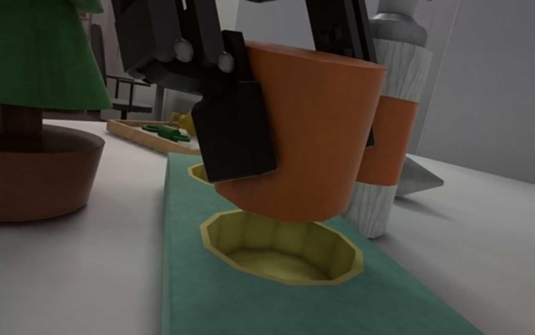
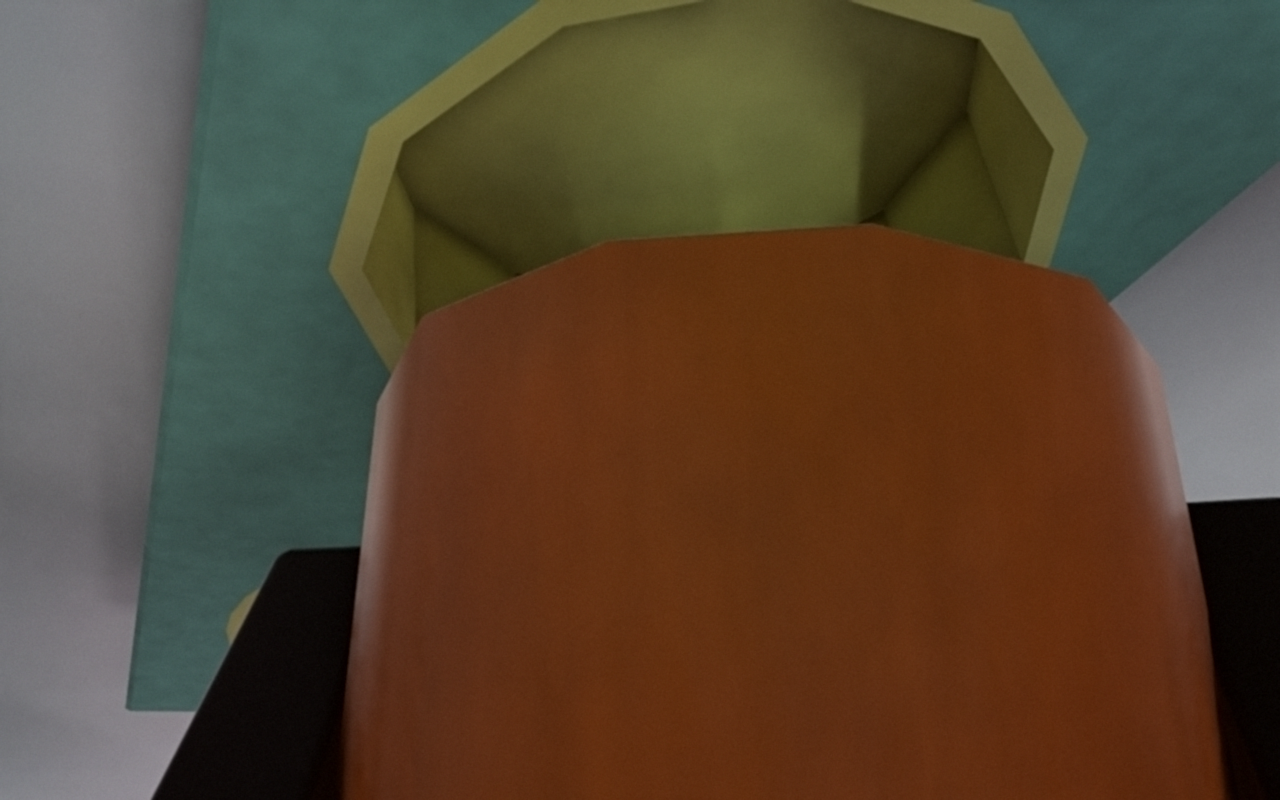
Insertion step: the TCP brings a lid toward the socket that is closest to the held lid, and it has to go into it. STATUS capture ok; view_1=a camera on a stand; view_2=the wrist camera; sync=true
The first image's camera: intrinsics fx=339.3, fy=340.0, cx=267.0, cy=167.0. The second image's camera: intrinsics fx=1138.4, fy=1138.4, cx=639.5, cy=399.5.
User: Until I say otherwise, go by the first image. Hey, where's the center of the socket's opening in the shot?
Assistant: [282, 238]
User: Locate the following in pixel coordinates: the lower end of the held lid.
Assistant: [280, 185]
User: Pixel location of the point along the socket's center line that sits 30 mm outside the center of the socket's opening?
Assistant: [300, 144]
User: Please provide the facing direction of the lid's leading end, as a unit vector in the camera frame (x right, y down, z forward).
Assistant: [-0.16, 0.91, 0.38]
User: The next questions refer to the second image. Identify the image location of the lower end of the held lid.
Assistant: [755, 421]
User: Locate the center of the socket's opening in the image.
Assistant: [709, 267]
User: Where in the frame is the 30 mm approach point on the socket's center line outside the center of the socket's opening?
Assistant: [787, 689]
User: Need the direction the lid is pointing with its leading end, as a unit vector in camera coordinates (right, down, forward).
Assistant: [0.01, -0.91, 0.40]
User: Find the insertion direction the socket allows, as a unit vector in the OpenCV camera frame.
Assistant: [-0.11, -0.85, 0.52]
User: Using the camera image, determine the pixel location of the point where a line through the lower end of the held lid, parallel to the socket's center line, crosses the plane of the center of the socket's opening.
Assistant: [716, 216]
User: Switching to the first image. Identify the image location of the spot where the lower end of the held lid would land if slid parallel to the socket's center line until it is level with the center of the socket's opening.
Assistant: [271, 231]
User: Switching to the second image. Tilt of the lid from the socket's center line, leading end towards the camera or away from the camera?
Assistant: towards
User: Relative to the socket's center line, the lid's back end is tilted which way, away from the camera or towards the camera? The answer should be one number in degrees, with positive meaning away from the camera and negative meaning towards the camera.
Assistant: 6.2
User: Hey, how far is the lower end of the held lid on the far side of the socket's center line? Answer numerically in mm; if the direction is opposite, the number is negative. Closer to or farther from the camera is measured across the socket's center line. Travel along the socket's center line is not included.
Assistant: -5.2
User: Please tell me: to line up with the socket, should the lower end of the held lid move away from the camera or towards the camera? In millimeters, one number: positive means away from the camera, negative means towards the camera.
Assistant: 5.2
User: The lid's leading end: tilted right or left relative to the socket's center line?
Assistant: right
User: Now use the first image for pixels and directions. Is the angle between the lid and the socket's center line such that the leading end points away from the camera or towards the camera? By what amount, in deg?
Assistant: 10.2 deg away
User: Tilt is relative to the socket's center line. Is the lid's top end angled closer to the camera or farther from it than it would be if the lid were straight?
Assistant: It's angled closer to the camera.
